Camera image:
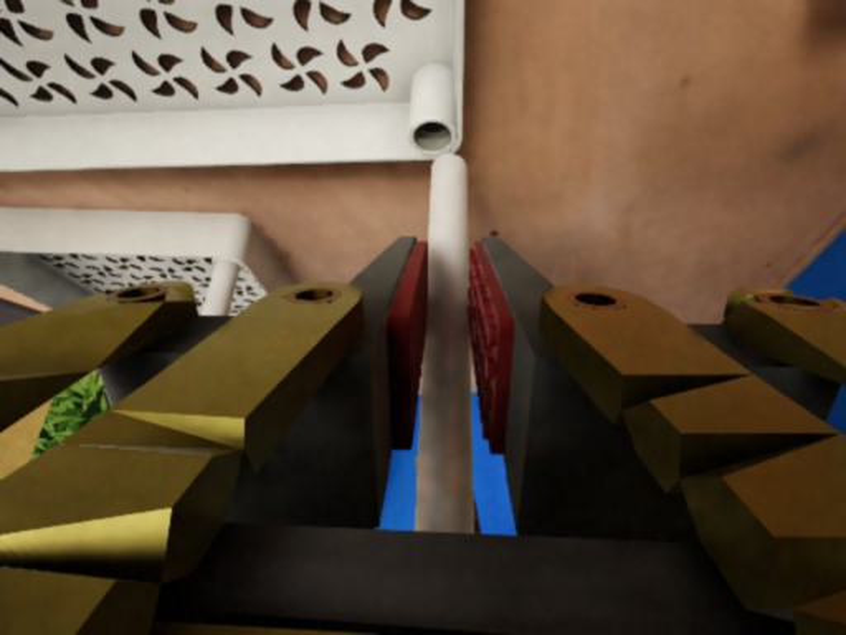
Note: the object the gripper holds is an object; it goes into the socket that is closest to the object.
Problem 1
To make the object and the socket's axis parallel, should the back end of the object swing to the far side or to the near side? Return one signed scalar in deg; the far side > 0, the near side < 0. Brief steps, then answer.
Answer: If it were straight, the object would be seen about 48° from end-on
It's seen about 39° from end-on
Its back end leans 48 - 39 = 9° to the near side, so its leading end points to the far side
So: 9
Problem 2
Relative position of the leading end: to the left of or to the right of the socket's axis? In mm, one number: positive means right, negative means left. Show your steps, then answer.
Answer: Leading end at (449, 168), socket at (432, 138)
Gap along the axis ≈ 3.7 mm
Pushed straight in, it lands at (449, 160)
Its miss has a component of 17.0 px right
Scale that way ≈ 2.94 px/mm
Offset = 17.0 / 2.94 = 5.8 mm
So: 5.8
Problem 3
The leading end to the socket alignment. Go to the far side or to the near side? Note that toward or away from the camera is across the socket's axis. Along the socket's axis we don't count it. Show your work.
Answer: Leading end at (449, 168), socket at (432, 138)
Gap along the axis ≈ 3.7 mm
Pushed straight in, it lands at (449, 160)
Its miss has a component of 21.7 px to the far side
Scale that way ≈ 2.24 px/mm
Offset = 21.7 / 2.24 = 9.7 mm
So: Near side
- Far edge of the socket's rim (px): (432, 152)
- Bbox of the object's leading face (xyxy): [431, 153, 466, 182]
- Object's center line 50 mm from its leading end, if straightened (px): (447, 299)
